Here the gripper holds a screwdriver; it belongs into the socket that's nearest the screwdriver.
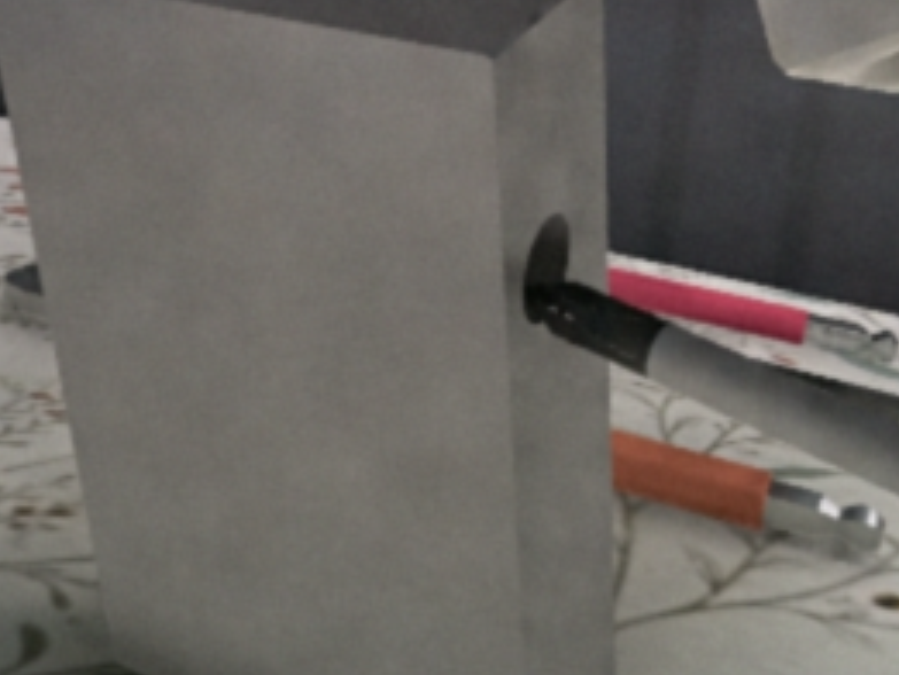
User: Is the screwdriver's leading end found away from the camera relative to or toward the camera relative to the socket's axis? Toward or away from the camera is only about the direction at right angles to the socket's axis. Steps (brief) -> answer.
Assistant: Leading end at (525, 290), socket at (547, 268)
Gap along the axis ≈ 0.1 mm
Pushed straight in, it lands at (524, 289)
Its miss has a component of 17.2 px toward the camera
Scale that way ≈ 3.98 px/mm
Offset = 17.2 / 3.98 = 4.3 mm
So: Toward
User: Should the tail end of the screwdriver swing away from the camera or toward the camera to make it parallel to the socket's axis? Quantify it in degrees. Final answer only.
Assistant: 4° away
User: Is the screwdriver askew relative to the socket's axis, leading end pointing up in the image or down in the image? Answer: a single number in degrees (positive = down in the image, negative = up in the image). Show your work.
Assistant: Leading end at (525, 290)
30 mm back along its center line: (823, 425)
If it were straight, that would be at (844, 374)
The difference has a component of 54.3 px down in the image
At about 12.17 px/mm, that's 54.3 / 12.17 = 4.5 mm
Its tail end leans asin(4.5 / 30) = 9° that way, so its leading end points up in the image
So: -9
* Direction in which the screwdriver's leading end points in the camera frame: [-0.78, -0.26, 0.57]
